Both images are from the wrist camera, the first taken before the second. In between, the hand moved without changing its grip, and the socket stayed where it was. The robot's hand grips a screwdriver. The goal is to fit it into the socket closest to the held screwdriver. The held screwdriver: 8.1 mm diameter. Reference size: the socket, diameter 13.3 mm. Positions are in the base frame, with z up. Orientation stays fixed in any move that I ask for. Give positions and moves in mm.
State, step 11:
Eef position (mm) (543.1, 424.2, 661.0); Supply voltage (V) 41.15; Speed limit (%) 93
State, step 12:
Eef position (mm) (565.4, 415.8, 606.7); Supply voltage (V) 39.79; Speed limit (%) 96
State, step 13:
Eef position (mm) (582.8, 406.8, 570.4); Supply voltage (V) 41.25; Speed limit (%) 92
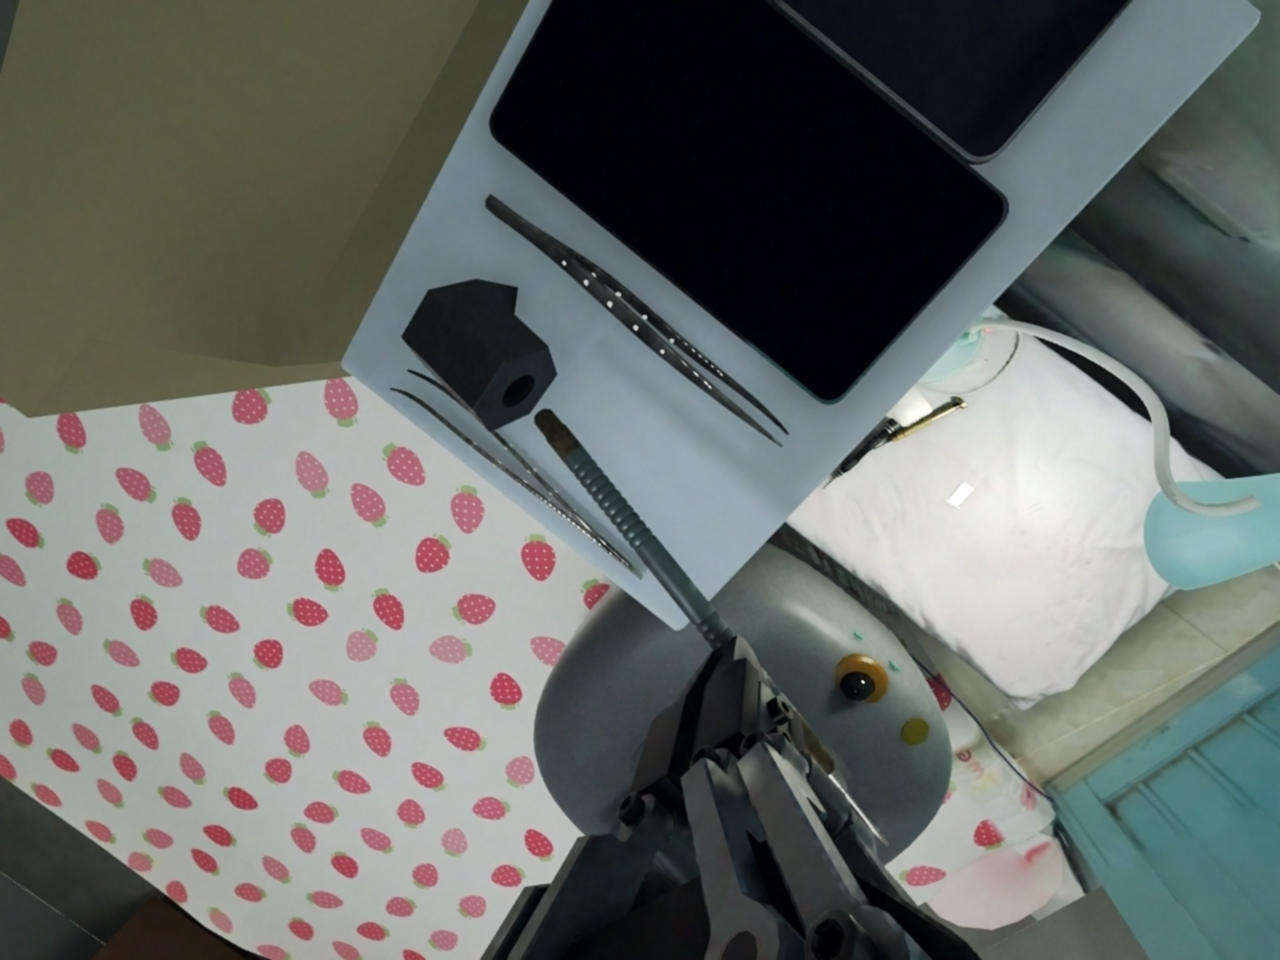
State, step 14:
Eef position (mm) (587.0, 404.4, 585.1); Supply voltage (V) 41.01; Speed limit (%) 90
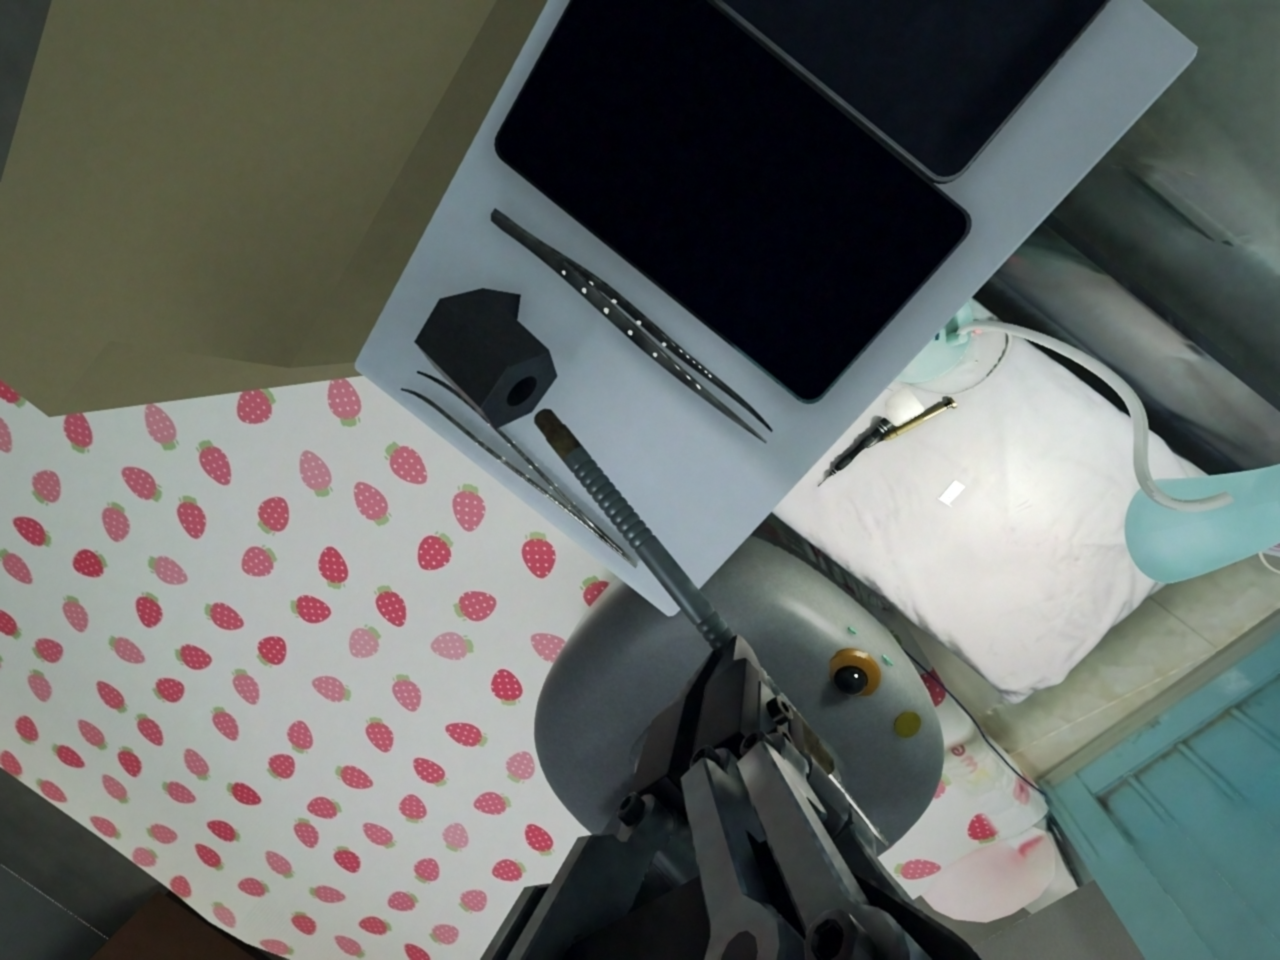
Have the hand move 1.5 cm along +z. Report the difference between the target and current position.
(0.0, 0.0, 15.0)
